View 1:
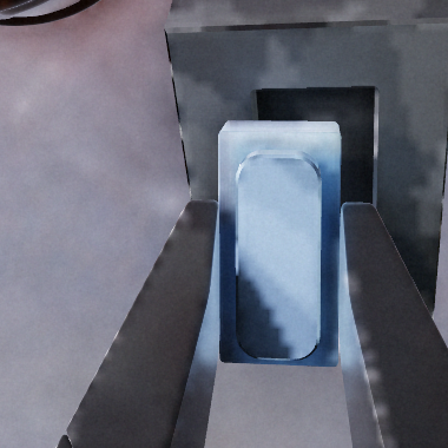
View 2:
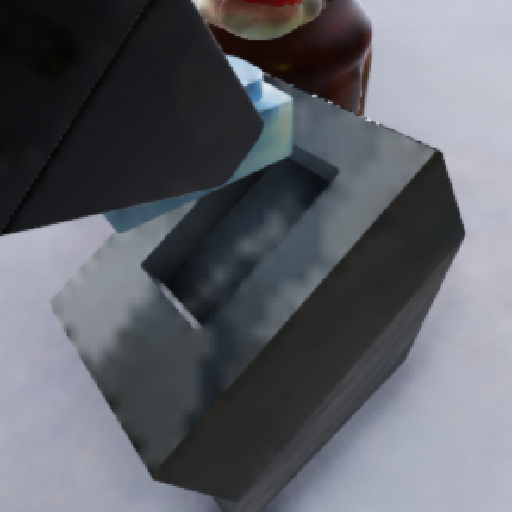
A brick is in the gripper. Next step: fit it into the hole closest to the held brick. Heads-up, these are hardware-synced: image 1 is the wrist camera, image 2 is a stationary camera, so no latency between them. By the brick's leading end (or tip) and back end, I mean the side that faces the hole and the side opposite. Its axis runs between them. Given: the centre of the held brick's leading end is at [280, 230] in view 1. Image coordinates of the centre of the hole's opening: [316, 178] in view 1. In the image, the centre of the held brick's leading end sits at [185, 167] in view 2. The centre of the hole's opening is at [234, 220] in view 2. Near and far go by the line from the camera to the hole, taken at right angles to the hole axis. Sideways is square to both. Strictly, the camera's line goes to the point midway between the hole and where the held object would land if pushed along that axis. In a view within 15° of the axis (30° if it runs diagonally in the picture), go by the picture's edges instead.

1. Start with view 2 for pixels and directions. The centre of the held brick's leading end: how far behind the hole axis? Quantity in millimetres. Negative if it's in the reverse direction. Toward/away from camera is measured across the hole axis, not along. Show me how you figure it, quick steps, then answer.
View 2: leading end at [185, 167], hole at [234, 220]
View 1: leading end at [280, 230], hole at [316, 178]
Let g be the gap along the axis, d the offset away from view 2's camera, and s the offset to the right in view 2
s ≈ -0.1 mm
In view 2 it looks 11.5 mm out along the axis: 0.63 g + 0.78 d = 11.5
In view 1 it looks -5.1 mm across the axis (right is positive): -0.99 d + 0.1 s = -5.1
Solving: g = 11.9 mm, d = 5.1 mm
Answer: 5.1

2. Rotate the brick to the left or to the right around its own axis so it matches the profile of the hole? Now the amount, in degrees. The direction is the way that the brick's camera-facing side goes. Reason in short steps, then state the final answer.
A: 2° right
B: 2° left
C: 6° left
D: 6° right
Across its leading end, its midline runs from [95, 206] to [263, 133]
Matched to the hole, that would run from [97, 208] to [260, 132]
So it's rolled about 2° to the left
Answer: A

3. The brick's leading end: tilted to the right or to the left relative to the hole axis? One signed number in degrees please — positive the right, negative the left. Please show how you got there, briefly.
Leading end at [185, 167]
10 mm back along its center line: [179, 113]
If it were straight, that would be at [152, 130]
The difference has a component of 32.1 px to the right
At about 6.73 px/mm, that's 32.1 / 6.73 = 4.8 mm
Its back end leans asin(4.8 / 10) = 29° that way, so its leading end points to the left
Answer: -29
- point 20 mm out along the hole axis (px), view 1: [317, 274]
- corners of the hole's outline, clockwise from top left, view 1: [249, 89], [379, 85], [375, 256], [264, 256]
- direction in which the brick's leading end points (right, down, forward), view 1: [0.11, -0.11, 0.99]
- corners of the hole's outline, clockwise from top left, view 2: [265, 128], [341, 170], [197, 331], [139, 265]
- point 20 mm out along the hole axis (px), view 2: [174, 154]
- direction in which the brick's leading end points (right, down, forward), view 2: [0.10, 0.81, 0.57]
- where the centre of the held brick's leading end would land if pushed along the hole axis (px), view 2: [218, 204]
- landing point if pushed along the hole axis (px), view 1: [283, 176]

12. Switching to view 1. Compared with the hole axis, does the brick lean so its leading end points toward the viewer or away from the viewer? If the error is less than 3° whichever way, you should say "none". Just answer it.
away

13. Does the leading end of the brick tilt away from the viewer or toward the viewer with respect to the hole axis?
away

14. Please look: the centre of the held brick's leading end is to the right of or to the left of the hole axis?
left

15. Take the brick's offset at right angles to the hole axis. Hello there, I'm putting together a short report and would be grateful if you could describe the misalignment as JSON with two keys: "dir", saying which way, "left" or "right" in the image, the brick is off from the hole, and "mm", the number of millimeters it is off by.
{"dir": "left", "mm": 5.1}
